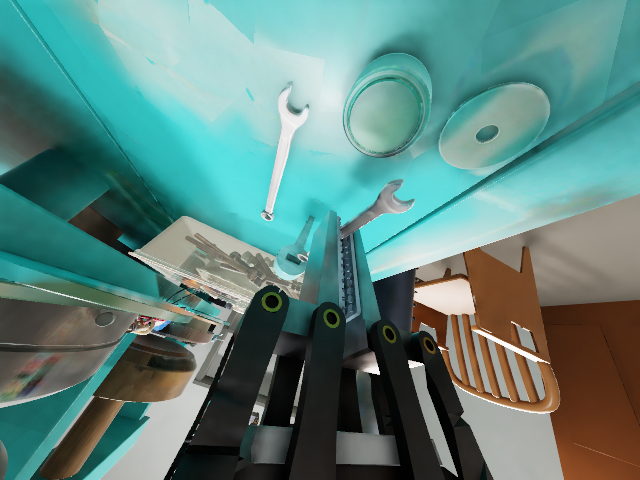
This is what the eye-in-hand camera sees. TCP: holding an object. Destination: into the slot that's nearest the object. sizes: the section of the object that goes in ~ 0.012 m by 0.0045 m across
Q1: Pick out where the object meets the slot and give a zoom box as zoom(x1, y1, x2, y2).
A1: zoom(250, 210, 350, 310)
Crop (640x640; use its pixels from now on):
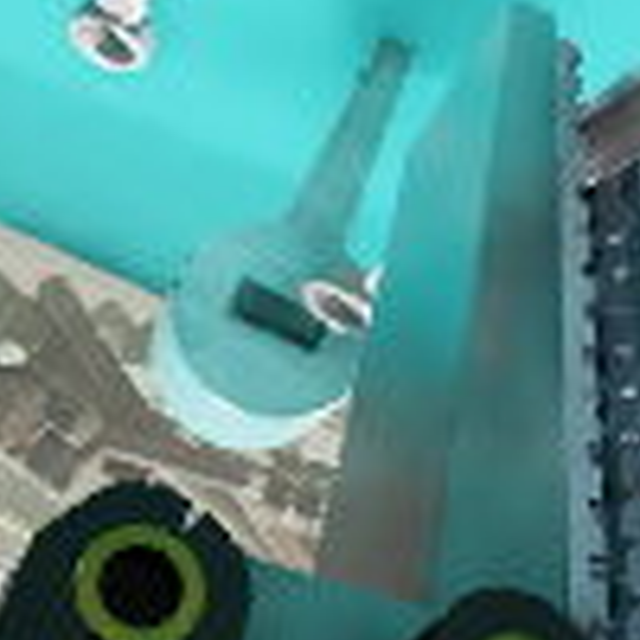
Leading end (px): (330, 308)
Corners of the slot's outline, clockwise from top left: (241, 275), (331, 317), (315, 356), (223, 313)
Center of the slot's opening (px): (278, 315)
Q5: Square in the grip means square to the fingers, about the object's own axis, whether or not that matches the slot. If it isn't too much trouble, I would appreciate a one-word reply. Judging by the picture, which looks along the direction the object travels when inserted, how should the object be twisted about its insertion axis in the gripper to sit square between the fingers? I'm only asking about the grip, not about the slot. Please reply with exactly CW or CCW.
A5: CCW
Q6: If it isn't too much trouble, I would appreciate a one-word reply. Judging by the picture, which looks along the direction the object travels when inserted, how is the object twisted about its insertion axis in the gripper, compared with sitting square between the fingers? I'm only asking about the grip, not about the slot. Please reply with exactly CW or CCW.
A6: CW
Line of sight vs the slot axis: 21.6 deg
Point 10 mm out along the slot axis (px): (296, 292)
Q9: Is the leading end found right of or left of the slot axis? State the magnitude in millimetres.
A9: Right, 6.9 mm
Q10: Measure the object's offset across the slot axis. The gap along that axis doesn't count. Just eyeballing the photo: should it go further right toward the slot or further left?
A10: It should go further left.
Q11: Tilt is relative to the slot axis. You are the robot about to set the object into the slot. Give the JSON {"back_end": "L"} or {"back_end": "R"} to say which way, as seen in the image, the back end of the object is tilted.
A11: {"back_end": "R"}
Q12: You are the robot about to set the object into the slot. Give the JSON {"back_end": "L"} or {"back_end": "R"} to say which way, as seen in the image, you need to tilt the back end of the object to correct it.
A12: {"back_end": "L"}
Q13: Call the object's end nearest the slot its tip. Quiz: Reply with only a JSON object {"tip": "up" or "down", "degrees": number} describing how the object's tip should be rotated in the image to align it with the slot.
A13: {"tip": "down", "degrees": 3.4}
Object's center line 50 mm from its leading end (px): (492, 194)
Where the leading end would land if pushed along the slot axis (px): (328, 311)
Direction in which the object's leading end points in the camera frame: [-0.41, 0.32, 0.85]
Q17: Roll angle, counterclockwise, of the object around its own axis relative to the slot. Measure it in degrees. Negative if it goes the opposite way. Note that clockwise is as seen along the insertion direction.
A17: -10.7
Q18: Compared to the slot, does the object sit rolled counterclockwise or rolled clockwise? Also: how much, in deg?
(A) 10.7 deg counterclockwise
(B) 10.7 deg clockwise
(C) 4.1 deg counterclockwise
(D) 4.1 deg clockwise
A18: B
